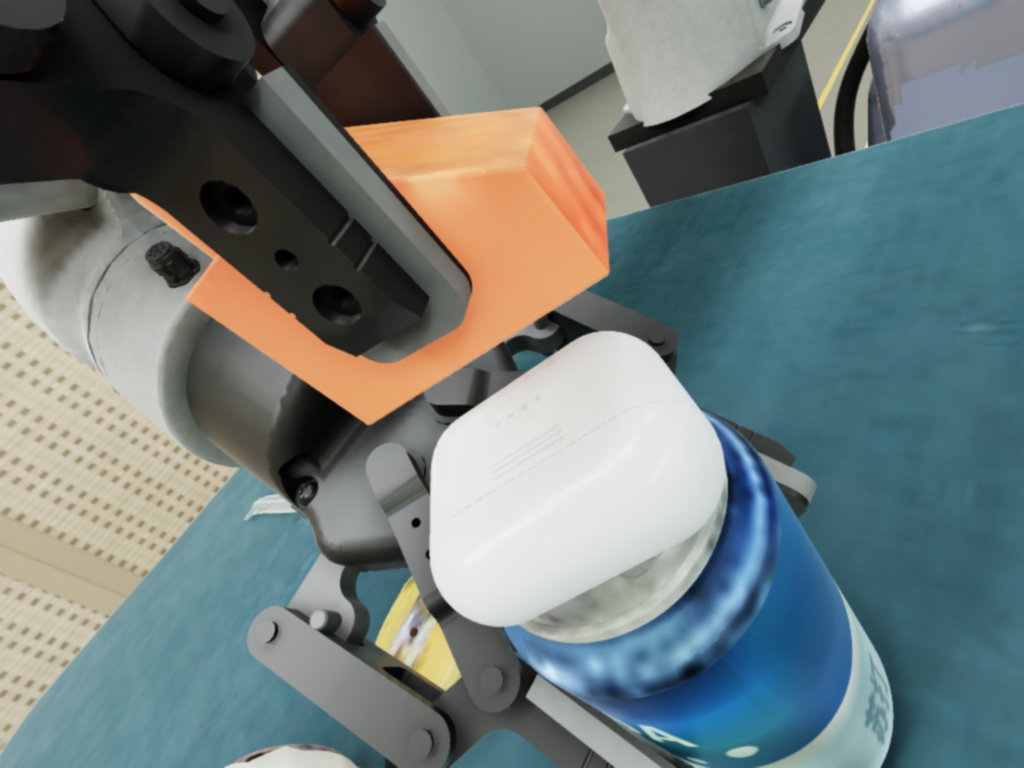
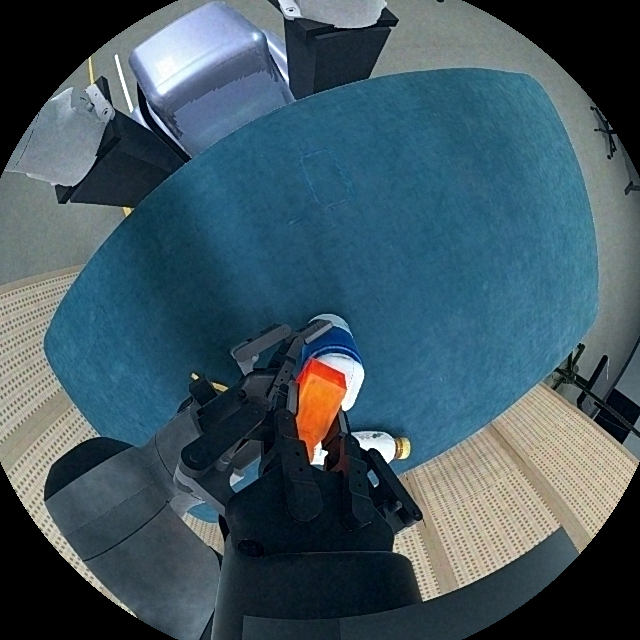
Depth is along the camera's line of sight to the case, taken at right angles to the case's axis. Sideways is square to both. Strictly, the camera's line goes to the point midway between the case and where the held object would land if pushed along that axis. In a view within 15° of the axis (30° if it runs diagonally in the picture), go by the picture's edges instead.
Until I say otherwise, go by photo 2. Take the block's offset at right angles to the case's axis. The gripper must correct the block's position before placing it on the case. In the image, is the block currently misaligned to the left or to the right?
To the left

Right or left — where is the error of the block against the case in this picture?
Left

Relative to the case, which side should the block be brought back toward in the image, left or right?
Right

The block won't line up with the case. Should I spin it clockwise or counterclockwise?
Spin it 17° counterclockwise.

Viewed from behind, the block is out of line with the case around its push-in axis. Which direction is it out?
Clockwise

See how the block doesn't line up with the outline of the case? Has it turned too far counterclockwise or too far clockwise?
clockwise

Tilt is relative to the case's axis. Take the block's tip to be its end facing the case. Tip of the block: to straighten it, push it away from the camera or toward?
Away

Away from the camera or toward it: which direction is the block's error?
Toward the camera.

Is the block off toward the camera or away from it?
toward

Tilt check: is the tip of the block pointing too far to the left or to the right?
right
